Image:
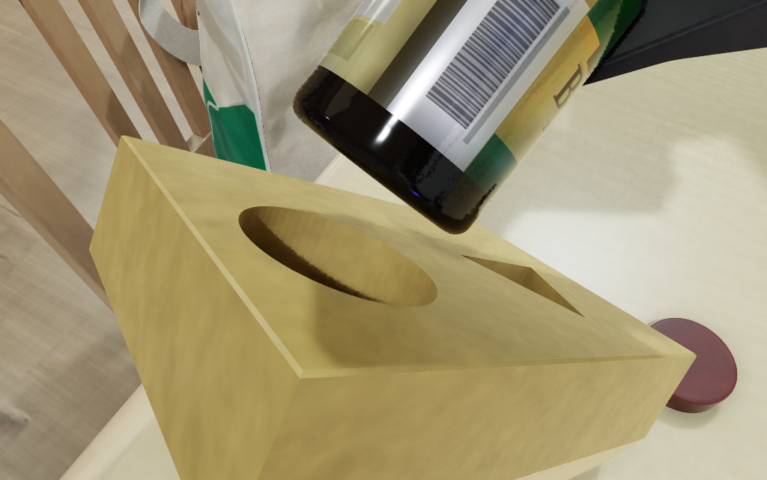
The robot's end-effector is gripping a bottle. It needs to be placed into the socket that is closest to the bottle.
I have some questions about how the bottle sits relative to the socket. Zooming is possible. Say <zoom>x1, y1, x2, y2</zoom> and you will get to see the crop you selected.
<zoom>210, 0, 680, 470</zoom>
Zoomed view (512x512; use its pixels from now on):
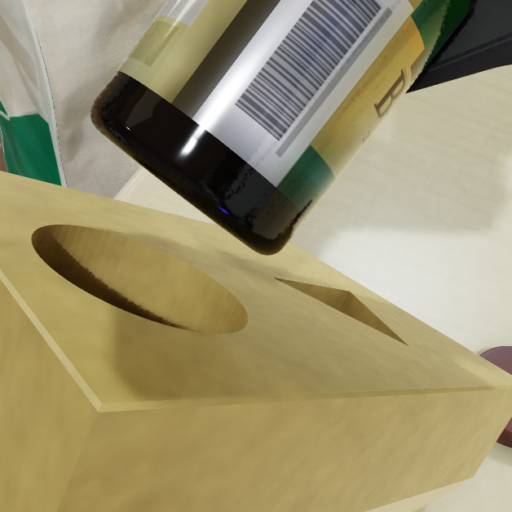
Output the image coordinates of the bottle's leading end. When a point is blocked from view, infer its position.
[178, 191]
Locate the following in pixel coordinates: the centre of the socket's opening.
[143, 273]
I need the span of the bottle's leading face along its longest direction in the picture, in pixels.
229
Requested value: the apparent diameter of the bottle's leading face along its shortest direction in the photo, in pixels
5
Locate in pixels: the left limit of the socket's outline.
[36, 229]
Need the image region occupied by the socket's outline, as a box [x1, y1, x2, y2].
[31, 224, 248, 333]
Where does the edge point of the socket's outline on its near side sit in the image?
[127, 311]
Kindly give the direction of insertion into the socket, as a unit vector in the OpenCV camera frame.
[-0.39, 0.89, 0.24]
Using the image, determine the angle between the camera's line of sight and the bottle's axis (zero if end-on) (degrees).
89
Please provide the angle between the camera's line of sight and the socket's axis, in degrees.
73
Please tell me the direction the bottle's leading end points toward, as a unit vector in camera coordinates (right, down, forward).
[-0.61, 0.79, 0.10]
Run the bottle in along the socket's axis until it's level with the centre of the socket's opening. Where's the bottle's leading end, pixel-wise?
[144, 273]
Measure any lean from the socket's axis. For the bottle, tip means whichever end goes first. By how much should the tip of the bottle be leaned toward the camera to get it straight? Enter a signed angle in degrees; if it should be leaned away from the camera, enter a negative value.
-7°
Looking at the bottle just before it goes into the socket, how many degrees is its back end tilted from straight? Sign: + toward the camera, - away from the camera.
-7°
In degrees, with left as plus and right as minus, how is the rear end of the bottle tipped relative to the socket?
-15°
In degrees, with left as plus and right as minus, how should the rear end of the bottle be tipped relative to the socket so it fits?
+15°
